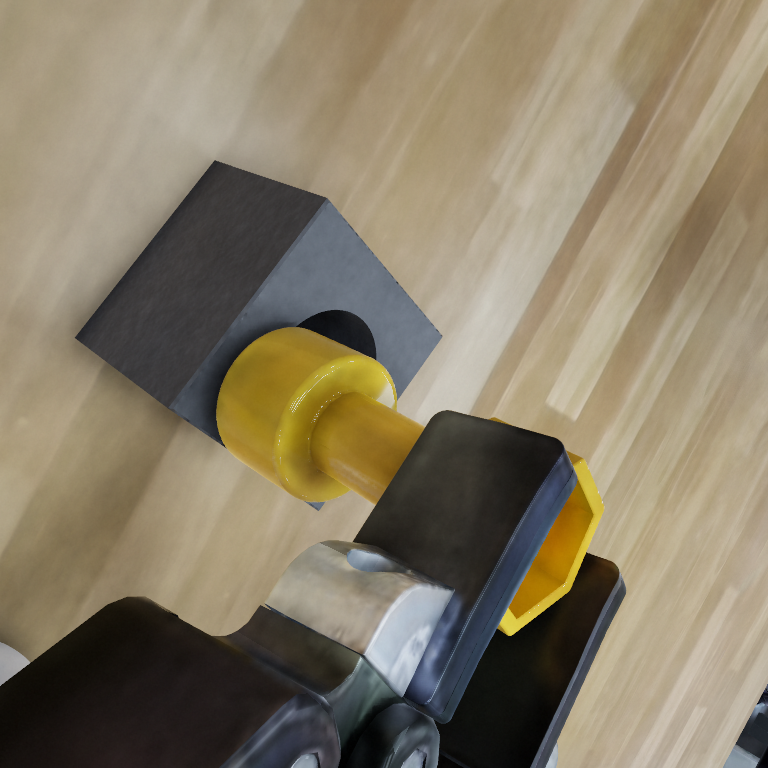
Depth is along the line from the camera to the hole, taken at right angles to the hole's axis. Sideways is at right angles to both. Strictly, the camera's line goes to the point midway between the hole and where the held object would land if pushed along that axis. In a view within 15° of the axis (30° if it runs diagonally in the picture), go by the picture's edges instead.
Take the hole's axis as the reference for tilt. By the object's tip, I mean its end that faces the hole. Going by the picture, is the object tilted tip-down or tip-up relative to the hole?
tip-down

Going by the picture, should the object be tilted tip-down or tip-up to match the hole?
tip-up

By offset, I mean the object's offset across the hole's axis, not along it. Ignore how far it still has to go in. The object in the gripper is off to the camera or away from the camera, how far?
To the camera, 12 mm.

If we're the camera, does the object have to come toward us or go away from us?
away from us

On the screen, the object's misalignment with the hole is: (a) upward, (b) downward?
(b) downward
